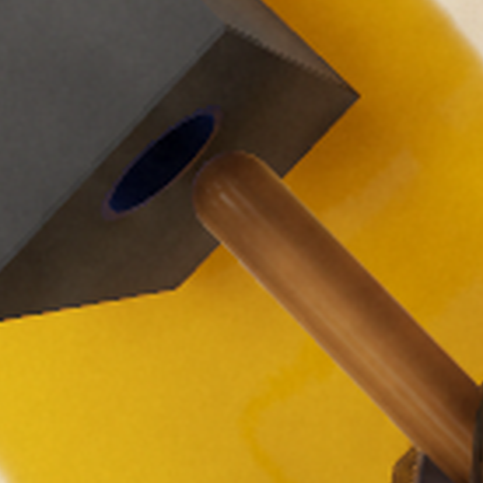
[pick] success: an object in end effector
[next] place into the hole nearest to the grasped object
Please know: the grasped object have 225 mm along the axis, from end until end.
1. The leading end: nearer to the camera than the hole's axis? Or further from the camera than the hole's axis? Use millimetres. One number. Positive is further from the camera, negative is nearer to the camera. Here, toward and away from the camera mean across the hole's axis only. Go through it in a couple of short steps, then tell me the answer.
Leading end at (205, 163), hole at (163, 163)
Gap along the axis ≈ 2.4 mm
Pushed straight in, it lands at (191, 149)
Its miss has a component of 9.7 px further from the camera
Scale that way ≈ 1.93 px/mm
Offset = 9.7 / 1.93 = 5.0 mm
Answer: 5.0
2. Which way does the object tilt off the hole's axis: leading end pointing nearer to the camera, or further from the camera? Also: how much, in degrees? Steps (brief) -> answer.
If it were straight, the object would be seen about 78° from end-on
It's seen about 85° from end-on
Its rear end leans 85 - 78 = 7° further from the camera, so its leading end points nearer to the camera
Answer: nearer, 7°
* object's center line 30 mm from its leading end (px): (380, 345)
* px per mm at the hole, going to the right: 8.6
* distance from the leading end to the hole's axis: 6.1 mm
